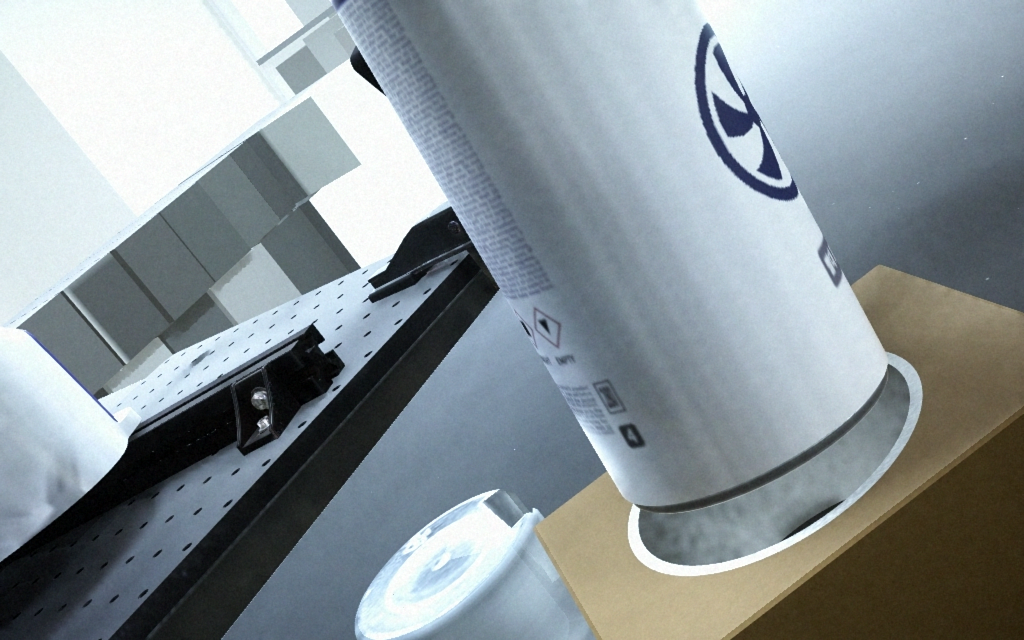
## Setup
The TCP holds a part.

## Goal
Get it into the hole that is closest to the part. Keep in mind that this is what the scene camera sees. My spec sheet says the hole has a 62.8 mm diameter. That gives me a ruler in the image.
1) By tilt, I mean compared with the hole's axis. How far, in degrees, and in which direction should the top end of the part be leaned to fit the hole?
5° to the left
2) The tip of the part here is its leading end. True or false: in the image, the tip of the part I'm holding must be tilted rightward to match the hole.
True
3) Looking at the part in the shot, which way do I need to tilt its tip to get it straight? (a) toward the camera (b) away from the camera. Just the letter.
b
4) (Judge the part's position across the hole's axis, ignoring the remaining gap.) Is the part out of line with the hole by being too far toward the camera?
No
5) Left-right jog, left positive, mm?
0.8 mm
